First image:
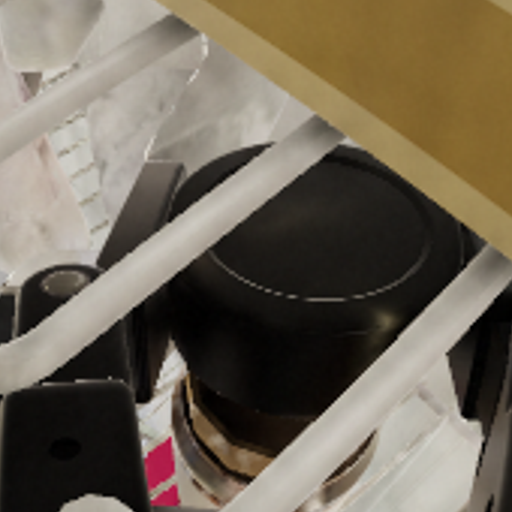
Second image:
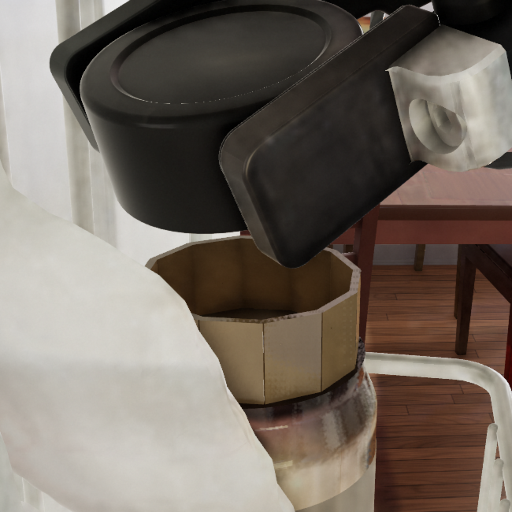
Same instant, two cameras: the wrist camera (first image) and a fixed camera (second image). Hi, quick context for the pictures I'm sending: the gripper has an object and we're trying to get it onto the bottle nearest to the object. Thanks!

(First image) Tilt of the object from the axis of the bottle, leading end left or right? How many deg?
right, 6°
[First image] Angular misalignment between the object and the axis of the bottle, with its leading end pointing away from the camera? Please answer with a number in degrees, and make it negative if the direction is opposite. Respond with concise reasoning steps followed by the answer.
If it were straight, the object would be seen about 29° from end-on
It's seen about 46° from end-on
Its rear end leans 46 - 29 = 17° away from the camera, so its leading end points towards the camera
=> -17
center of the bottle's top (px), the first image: (289, 362)
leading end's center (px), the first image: (305, 309)
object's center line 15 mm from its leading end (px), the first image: (312, 237)
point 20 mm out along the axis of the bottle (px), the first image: (301, 311)
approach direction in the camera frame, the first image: [-0.08, 0.55, 0.83]
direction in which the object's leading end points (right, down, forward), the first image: [-0.03, 0.77, 0.63]
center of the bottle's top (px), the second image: (251, 274)
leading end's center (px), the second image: (248, 157)
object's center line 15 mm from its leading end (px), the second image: (227, 73)
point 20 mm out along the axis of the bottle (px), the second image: (250, 161)
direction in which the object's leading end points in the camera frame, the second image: [0.12, 0.77, 0.62]
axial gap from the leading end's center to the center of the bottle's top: 20.6 mm
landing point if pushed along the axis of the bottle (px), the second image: (249, 273)
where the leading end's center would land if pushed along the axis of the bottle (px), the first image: (292, 362)
